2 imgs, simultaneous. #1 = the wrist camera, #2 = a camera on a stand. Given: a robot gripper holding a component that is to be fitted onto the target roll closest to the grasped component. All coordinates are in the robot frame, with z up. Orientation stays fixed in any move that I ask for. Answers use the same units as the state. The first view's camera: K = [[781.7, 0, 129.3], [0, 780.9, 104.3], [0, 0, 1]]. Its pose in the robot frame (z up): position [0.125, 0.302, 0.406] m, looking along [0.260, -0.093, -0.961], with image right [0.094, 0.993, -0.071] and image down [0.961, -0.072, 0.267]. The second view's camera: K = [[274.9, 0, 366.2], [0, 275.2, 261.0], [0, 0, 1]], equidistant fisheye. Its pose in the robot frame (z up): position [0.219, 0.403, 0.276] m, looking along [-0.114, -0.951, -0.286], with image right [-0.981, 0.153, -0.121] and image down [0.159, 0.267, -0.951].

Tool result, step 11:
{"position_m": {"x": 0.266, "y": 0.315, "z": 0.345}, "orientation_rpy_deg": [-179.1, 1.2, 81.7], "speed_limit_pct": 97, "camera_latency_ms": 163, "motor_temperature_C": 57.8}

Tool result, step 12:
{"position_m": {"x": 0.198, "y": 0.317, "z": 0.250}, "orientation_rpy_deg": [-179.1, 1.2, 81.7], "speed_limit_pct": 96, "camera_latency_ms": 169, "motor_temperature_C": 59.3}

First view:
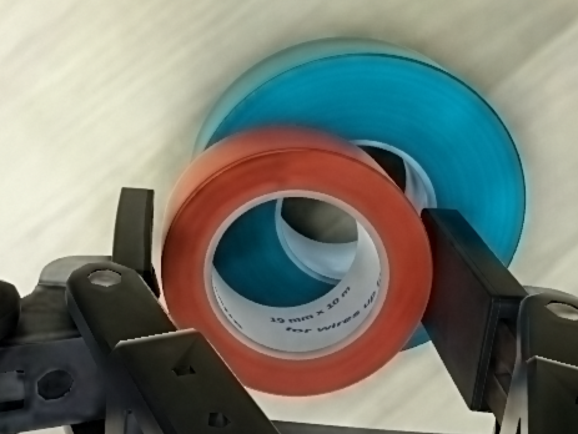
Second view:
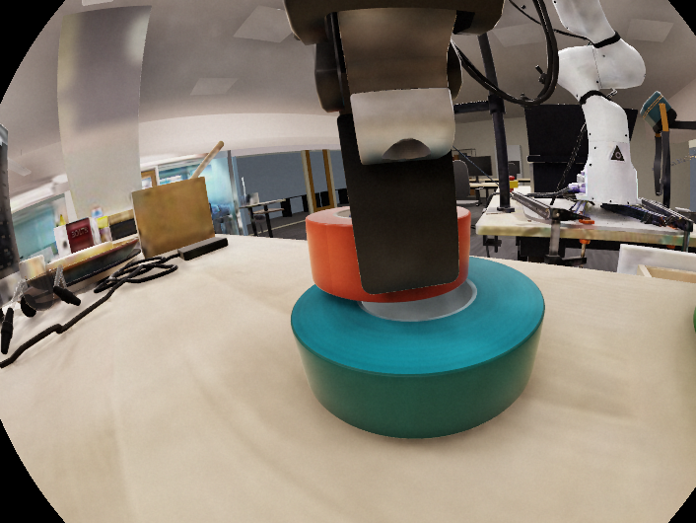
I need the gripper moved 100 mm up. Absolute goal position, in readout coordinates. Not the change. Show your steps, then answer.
Now at {"x": 0.198, "y": 0.317, "z": 0.250}
Move by {"x": 0.000, "y": 0.000, "z": 0.100}
x: 0.198 + 0.000 = 0.198
y: 0.317 + 0.000 = 0.317
z: 0.250 + 0.100 = 0.350
=> {"x": 0.198, "y": 0.317, "z": 0.350}
